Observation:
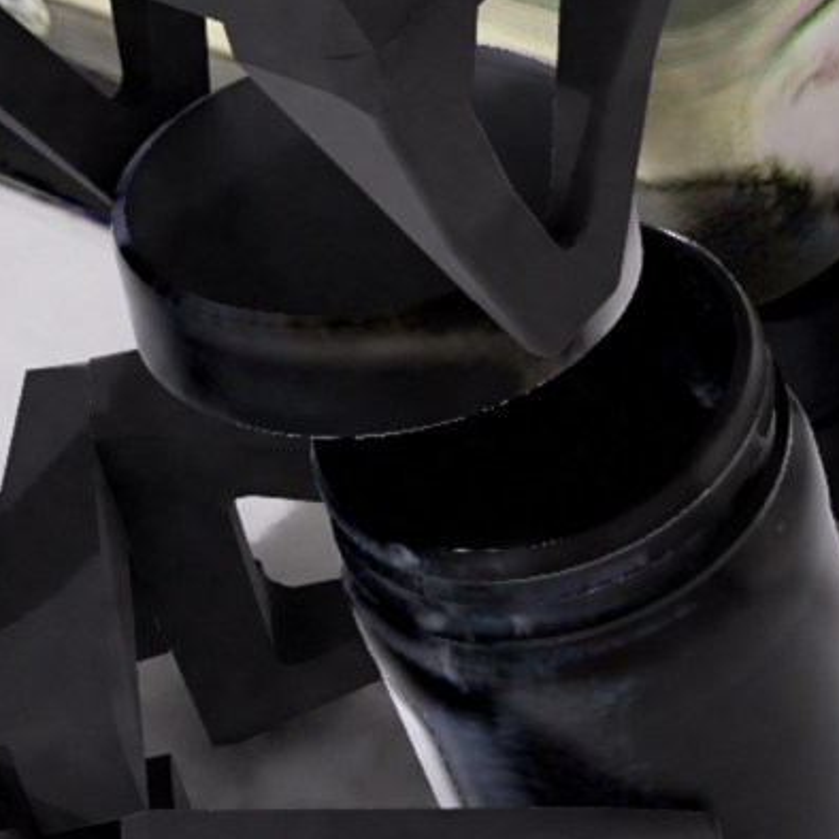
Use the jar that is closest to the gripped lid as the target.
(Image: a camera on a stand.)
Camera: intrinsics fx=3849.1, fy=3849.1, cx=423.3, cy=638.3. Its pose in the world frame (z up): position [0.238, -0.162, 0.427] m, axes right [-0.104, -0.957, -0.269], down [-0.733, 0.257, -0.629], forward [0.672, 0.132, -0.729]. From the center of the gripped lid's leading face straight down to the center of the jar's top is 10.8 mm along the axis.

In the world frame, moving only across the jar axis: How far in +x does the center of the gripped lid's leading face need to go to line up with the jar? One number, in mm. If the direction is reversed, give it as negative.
-11.6
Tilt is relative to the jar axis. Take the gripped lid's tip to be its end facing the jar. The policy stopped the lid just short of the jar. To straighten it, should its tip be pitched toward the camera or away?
Its tip should be pitched away from the camera.
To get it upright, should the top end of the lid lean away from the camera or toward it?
toward
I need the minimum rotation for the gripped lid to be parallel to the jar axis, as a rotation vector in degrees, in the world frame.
[-8, -9, 0]
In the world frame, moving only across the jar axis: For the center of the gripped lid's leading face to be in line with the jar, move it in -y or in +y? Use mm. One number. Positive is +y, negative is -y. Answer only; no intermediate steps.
-14.2
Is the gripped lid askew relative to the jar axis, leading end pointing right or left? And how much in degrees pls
left, 9°
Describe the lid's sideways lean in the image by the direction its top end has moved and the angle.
Right, 9°
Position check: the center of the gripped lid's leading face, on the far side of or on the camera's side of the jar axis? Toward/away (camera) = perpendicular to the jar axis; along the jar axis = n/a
far side
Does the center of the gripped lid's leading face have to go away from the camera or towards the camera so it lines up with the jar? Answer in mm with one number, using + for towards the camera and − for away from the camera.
13.5
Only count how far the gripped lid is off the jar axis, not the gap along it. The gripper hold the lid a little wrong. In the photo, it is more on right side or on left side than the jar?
Left side
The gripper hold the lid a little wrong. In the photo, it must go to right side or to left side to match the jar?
Right side
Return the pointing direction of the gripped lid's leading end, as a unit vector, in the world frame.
[-0.16, 0.14, -0.98]
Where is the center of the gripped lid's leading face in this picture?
[386, 283]
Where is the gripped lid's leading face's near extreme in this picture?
[444, 426]
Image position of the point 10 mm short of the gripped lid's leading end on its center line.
[373, 216]
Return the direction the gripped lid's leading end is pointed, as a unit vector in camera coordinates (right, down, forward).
[0.15, 0.76, 0.63]
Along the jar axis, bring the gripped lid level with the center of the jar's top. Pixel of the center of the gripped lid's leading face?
[409, 342]
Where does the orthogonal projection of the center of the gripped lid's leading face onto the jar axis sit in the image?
[505, 315]
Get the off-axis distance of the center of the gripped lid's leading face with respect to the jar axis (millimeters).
18.3 mm
